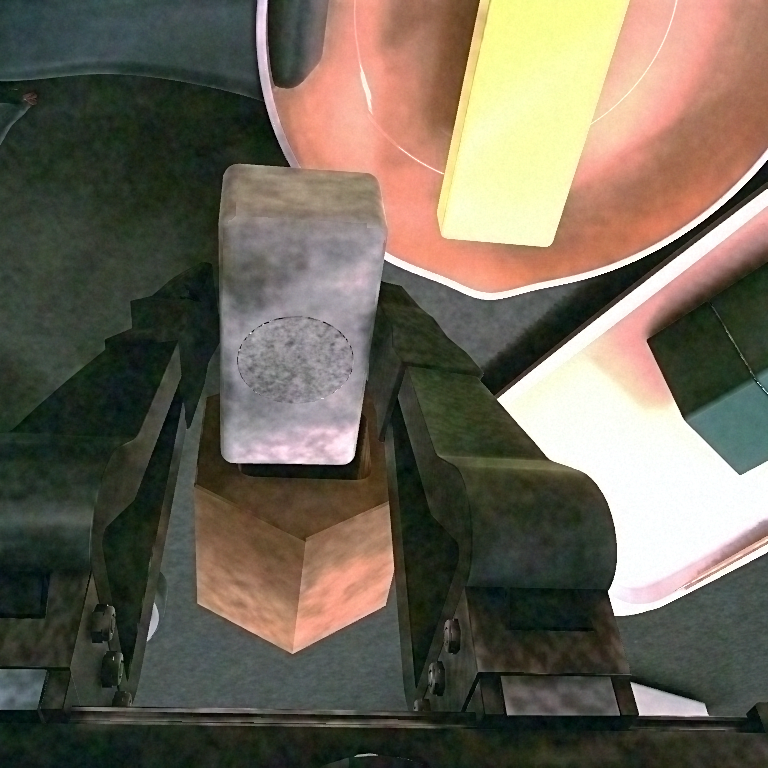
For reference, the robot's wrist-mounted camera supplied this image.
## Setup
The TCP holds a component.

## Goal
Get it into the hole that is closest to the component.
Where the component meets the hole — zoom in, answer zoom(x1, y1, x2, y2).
zoom(20, 110, 470, 560)
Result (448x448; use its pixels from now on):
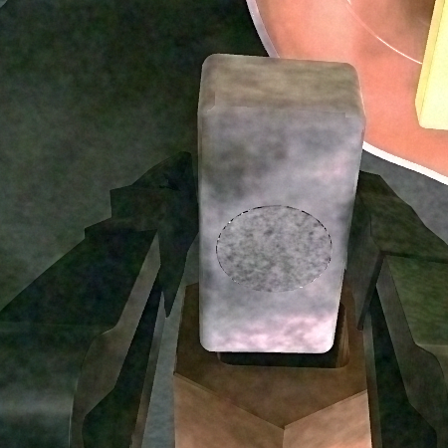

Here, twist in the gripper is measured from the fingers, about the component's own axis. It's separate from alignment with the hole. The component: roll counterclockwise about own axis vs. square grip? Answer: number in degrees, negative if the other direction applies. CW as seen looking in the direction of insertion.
1

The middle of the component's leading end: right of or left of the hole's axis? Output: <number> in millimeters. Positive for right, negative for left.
-4.3

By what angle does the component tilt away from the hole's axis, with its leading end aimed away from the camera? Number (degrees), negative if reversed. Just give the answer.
0

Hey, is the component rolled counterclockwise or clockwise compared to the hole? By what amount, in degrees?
counterclockwise, 1°

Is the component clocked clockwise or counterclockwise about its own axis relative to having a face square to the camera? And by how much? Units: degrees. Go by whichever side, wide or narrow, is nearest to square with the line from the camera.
counterclockwise, 3°

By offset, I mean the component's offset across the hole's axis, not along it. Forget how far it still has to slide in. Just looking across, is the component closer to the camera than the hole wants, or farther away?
closer

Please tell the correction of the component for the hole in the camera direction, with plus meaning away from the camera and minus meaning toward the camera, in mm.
+1.8 mm

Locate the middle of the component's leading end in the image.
[266, 323]

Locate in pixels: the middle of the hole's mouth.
[284, 331]

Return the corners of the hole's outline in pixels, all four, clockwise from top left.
[221, 295], [345, 301], [350, 368], [216, 364]

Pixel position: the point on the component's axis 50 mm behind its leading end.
[278, 144]

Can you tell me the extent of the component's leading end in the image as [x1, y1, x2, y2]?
[201, 291, 331, 357]

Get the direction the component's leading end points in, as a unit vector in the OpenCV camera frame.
[-0.12, 0.73, 0.67]

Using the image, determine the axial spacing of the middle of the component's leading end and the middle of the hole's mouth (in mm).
4.0 mm

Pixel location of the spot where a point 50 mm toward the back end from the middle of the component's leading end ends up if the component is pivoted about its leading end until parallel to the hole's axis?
[281, 145]

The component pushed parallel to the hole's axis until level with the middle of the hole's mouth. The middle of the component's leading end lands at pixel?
[265, 335]

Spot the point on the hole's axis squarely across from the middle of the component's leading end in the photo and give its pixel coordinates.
[285, 319]
